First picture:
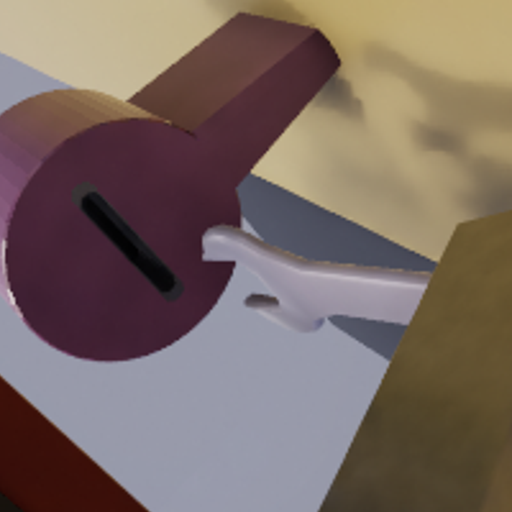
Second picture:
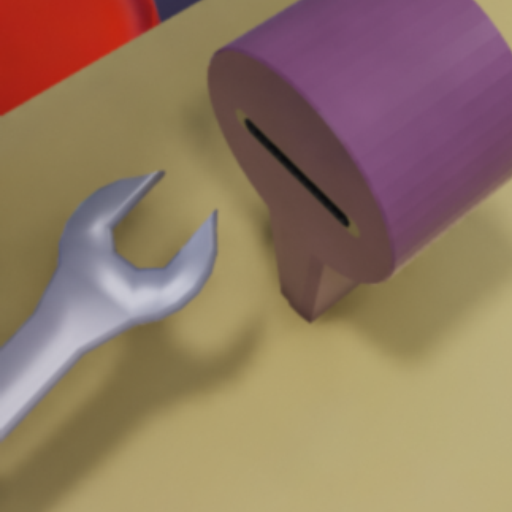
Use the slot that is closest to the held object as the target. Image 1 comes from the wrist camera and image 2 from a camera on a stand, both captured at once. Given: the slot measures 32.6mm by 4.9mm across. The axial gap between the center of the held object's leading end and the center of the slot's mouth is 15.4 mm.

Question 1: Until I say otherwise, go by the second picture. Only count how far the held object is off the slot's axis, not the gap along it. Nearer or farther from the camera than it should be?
farther

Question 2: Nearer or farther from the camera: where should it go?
nearer

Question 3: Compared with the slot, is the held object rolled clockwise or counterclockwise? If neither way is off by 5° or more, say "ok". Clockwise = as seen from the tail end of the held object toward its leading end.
ok

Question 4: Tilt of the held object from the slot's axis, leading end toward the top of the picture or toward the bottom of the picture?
up

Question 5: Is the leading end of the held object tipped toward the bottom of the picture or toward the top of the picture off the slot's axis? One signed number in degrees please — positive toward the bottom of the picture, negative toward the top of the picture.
-12

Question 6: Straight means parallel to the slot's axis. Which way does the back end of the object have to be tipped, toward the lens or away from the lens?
Toward the lens

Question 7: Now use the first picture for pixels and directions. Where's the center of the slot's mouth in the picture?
[130, 244]

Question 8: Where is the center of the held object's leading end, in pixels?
[225, 275]

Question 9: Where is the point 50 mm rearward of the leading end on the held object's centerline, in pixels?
[359, 293]

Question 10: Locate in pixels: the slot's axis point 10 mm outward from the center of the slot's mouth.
[147, 256]

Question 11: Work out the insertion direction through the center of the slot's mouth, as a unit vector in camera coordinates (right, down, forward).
[-0.52, -0.26, 0.82]

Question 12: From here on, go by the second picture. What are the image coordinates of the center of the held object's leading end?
[192, 190]

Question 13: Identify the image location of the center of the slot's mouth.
[296, 172]

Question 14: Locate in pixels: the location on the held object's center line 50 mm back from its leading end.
[13, 380]

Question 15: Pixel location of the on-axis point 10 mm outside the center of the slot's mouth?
[257, 199]

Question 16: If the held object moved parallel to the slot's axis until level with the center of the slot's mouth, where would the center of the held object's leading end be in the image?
[250, 150]

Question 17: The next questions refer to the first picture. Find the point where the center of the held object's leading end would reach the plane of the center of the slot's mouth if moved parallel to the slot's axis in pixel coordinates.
[196, 256]
